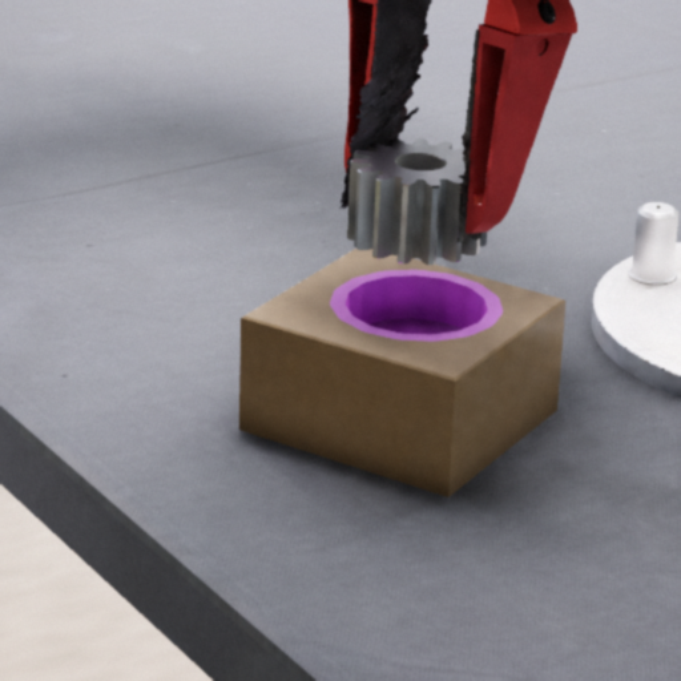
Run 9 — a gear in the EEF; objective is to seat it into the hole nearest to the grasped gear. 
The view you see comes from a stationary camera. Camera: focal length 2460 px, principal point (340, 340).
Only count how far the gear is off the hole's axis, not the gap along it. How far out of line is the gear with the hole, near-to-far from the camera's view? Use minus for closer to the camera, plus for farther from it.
-7.0 mm
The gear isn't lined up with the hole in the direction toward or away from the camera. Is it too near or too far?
Too near
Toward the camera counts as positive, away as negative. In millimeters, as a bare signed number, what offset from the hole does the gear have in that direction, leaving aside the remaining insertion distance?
7.0
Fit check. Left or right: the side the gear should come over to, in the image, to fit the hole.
Right
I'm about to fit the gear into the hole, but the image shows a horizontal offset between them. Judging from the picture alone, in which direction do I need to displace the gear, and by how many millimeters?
Right, 1.0 mm.
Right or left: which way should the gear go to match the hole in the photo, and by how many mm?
Right, 1.0 mm
